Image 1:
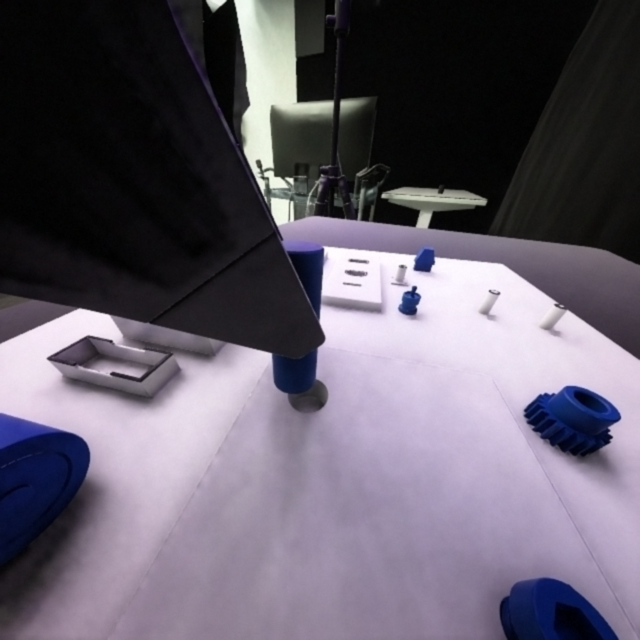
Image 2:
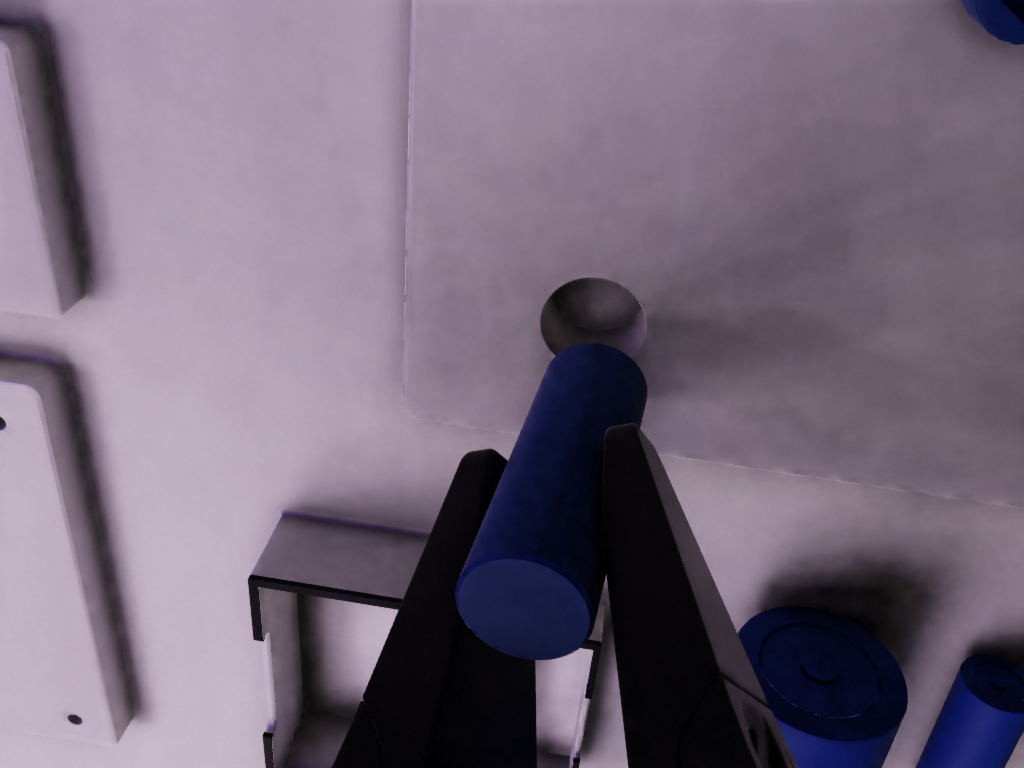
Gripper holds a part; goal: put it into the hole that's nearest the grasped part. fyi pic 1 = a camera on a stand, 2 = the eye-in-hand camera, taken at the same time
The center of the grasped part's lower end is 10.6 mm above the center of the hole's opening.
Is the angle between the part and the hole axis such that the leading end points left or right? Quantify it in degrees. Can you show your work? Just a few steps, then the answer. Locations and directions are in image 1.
Leading end at [294, 378]
30 mm back along its center line: [294, 308]
If it were straight, that would be at [291, 313]
The difference has a component of 3.5 px right
At about 3.26 px/mm, that's 3.5 / 3.26 = 1.1 mm
Its tail end leans asin(1.1 / 30) = 2° that way, so its leading end points left
Answer: 2° left

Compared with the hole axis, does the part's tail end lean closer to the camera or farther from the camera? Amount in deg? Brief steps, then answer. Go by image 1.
If it were straight, the part would be seen about 39° from end-on
It's seen about 45° from end-on
Its tail end leans 45 - 39 = 6° farther from the camera, so its leading end points closer to the camera
Answer: 6° farther

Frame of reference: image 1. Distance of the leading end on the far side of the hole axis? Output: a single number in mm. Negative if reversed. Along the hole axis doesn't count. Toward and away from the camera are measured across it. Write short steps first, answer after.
Image 1: leading end at [294, 378], hole at [308, 393]
Image 2: leading end at [595, 387], hole at [592, 325]
Let g be the gap along the axis, d the offset away from image 1's camera, and s the offset to the right in image 1
s ≈ -5.1 mm
In image 1 it looks 5.8 mm out along the axis: 0.58 g + 0.82 d + 0.04 s = 5.8
In image 2 it looks 1.7 mm across the axis (right is positive): -0.95 d - 0.31 s = 1.7
Solving: g = 10.5 mm, d = -0.1 mm
Answer: -0.1
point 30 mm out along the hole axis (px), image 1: [308, 339]
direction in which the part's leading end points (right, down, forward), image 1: [-0.06, 0.87, 0.49]
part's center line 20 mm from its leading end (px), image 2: [571, 461]
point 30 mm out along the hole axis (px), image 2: [577, 431]
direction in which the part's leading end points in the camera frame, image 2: [0.24, -0.51, 0.83]
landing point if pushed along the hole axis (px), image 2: [599, 353]
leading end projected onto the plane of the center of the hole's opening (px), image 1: [295, 394]

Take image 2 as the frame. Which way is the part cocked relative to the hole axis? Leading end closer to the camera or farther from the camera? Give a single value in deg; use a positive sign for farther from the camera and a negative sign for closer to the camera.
0
